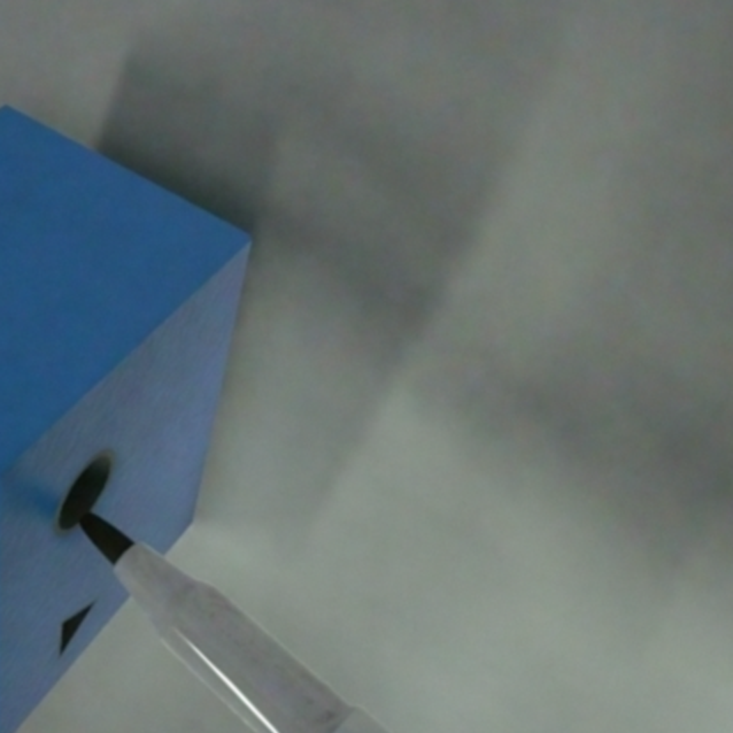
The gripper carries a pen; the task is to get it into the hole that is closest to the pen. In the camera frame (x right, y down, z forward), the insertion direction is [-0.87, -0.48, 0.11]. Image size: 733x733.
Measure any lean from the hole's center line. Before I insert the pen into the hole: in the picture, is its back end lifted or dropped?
Dropped
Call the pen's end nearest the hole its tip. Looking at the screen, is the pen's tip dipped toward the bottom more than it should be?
No
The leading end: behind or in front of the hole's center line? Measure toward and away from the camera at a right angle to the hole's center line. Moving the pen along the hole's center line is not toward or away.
Behind
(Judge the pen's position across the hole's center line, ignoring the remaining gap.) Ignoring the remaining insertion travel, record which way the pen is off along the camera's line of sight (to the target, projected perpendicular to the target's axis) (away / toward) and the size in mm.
Away, 2.7 mm
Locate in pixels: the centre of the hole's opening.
(85, 492)
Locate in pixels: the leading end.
(82, 515)
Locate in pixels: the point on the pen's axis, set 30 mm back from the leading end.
(285, 702)
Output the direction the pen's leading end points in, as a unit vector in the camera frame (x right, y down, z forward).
[-0.75, -0.64, 0.14]
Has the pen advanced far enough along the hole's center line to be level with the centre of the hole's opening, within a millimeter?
Yes
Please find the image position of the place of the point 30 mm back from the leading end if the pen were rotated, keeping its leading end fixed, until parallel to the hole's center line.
(320, 652)
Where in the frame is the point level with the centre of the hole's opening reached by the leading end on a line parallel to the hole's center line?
(81, 514)
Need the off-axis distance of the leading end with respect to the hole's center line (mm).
3.5 mm
